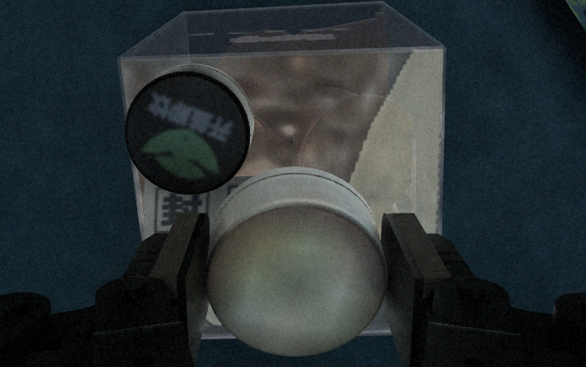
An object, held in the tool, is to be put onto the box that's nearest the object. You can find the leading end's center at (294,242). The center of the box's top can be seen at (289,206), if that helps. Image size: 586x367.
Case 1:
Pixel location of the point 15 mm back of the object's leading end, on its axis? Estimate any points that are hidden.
(296,276)
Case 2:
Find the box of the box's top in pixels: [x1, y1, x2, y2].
[115, 38, 449, 347]
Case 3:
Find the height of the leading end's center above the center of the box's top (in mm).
14.7 mm
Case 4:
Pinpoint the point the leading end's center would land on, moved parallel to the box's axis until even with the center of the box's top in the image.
(293,218)
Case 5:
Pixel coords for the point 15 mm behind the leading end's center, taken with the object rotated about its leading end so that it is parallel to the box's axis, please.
(295,271)
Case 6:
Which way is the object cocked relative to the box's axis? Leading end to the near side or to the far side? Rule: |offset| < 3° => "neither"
near side
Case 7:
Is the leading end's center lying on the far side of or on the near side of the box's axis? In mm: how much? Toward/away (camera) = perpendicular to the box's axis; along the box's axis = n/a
far side, 3.5 mm
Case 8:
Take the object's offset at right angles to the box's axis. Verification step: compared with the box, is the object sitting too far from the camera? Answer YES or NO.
YES
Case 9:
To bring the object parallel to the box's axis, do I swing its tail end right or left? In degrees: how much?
left, 1°
